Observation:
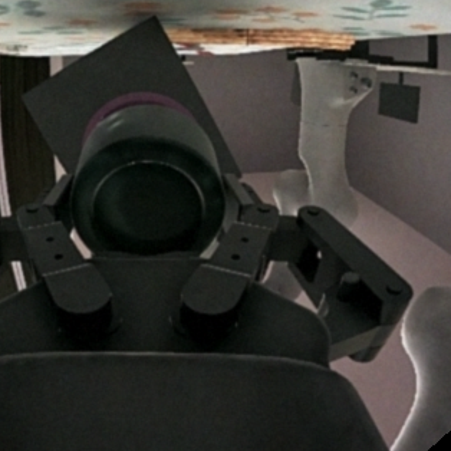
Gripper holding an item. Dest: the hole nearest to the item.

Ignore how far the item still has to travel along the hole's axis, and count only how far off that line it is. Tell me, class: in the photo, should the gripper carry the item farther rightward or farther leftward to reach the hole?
It should carry it farther leftward.

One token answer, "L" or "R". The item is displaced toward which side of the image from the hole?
R

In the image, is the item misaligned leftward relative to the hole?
No

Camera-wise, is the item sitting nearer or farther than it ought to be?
nearer

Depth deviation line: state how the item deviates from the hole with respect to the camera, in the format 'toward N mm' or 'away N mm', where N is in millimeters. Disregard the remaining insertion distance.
toward 4.8 mm

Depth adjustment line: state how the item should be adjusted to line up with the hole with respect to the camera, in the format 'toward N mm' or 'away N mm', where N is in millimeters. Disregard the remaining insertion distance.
away 4.8 mm
